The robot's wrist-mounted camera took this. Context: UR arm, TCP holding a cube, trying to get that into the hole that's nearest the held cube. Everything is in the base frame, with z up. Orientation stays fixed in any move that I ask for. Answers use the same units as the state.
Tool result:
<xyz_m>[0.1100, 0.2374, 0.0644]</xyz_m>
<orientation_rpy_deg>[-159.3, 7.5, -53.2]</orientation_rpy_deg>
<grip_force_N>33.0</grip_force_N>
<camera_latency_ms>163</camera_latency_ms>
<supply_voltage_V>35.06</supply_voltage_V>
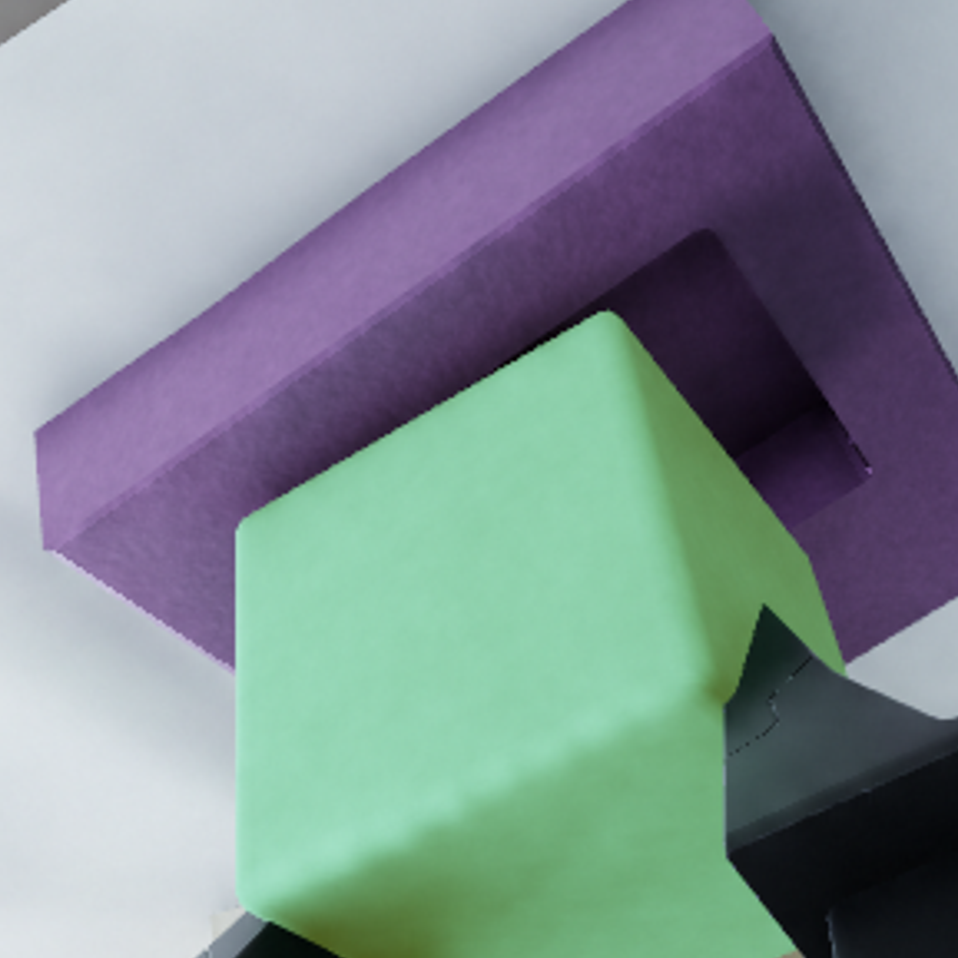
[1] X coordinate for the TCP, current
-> 0.1100
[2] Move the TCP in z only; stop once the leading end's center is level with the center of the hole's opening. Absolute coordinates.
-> [0.1100, 0.2374, 0.0567]
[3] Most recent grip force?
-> 33.0 N
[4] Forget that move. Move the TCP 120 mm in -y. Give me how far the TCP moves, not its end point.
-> [0.0000, -0.1200, 0.0000]
